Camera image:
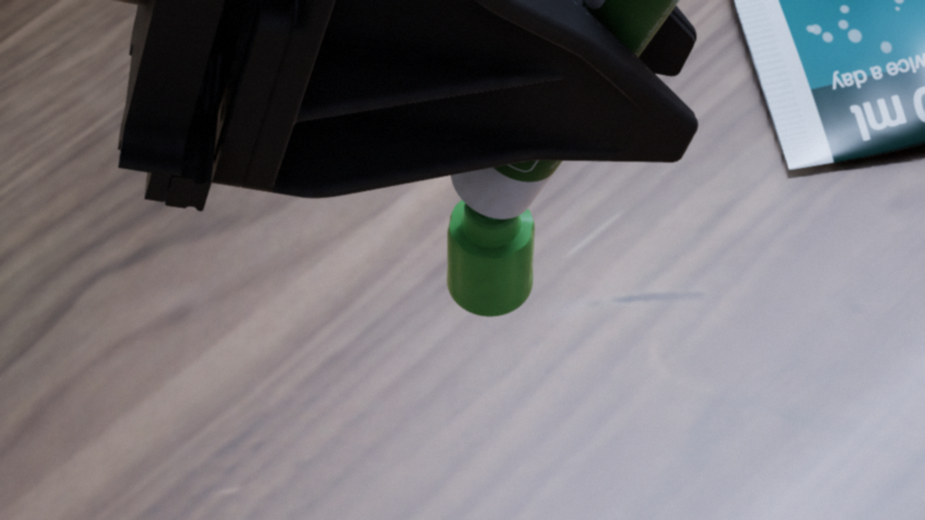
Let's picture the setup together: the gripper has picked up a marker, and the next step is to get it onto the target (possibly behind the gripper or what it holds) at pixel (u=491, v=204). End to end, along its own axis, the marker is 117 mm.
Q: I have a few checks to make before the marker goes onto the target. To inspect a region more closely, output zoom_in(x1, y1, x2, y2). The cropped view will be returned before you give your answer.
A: zoom_in(410, 130, 550, 270)
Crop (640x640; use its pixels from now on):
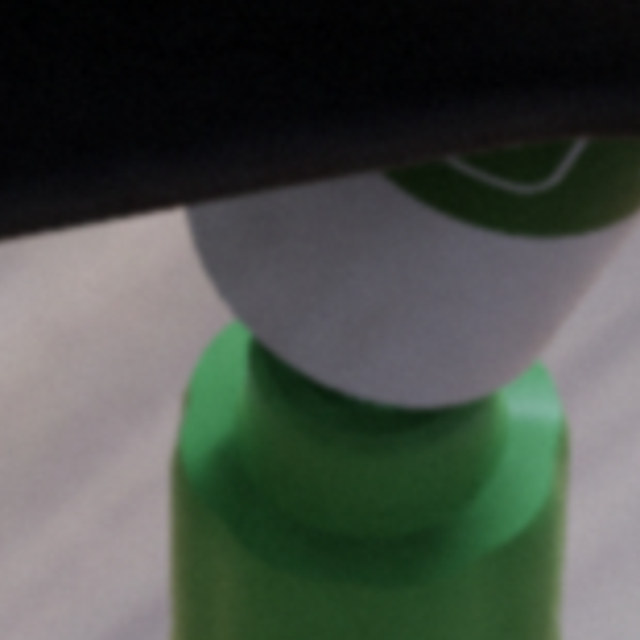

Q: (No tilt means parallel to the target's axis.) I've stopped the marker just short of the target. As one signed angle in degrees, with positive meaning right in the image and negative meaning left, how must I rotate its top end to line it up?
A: -20°

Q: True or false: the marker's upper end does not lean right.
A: false
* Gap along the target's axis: 7.7 mm
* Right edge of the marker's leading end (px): (563, 284)
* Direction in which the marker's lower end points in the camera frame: [-0.35, 0.50, 0.79]
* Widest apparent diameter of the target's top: 250 px
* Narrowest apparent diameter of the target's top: 205 px

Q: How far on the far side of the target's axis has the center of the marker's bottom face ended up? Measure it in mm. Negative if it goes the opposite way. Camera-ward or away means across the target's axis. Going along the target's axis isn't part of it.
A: 0.0
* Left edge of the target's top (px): (246, 339)
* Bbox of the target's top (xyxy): [248, 240, 497, 446]
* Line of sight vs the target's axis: 34°
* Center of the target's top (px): (373, 342)
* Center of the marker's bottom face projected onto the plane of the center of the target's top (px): (369, 343)
